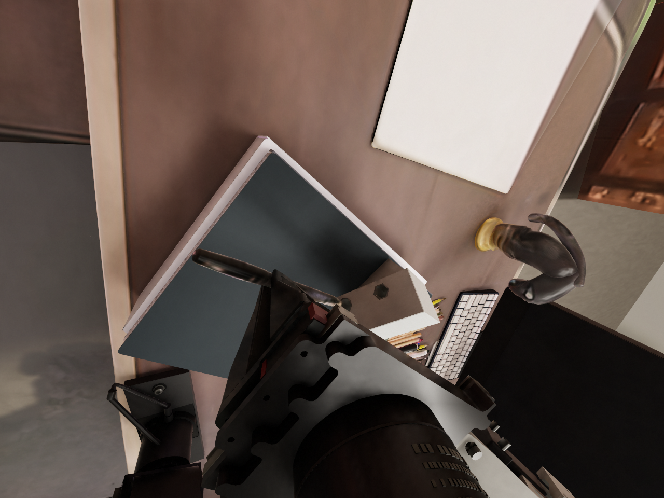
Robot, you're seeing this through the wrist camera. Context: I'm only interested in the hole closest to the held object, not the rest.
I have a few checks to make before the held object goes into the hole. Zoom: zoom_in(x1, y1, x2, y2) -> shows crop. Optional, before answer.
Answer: zoom_in(280, 260, 380, 360)
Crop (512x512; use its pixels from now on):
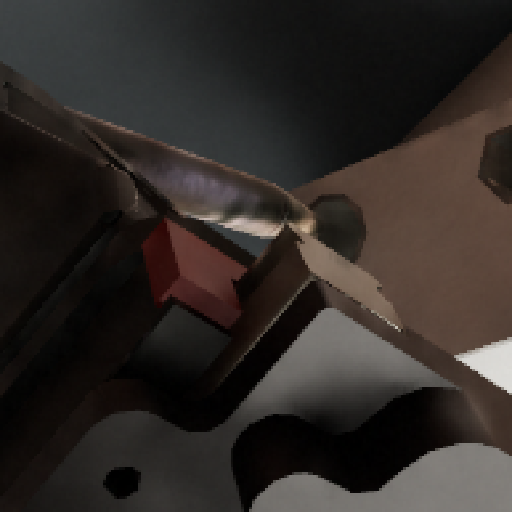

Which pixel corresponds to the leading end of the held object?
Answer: (315, 226)

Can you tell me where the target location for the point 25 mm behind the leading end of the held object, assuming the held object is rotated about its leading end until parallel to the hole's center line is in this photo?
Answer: (240, 198)

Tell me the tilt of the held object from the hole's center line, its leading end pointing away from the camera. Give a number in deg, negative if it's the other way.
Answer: 1

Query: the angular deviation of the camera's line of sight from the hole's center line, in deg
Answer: 33

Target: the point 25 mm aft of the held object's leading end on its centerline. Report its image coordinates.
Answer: (241, 201)

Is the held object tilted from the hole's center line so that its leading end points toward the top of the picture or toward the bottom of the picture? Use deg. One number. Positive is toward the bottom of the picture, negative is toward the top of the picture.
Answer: -1

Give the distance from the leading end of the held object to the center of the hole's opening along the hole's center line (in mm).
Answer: 3

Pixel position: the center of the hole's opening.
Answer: (329, 234)

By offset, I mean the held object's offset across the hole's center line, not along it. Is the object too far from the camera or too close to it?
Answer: Too far from the camera, by 2 mm.

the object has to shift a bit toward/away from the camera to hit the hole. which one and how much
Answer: toward, 2 mm

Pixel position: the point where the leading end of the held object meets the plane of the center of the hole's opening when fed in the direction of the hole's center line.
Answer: (323, 229)
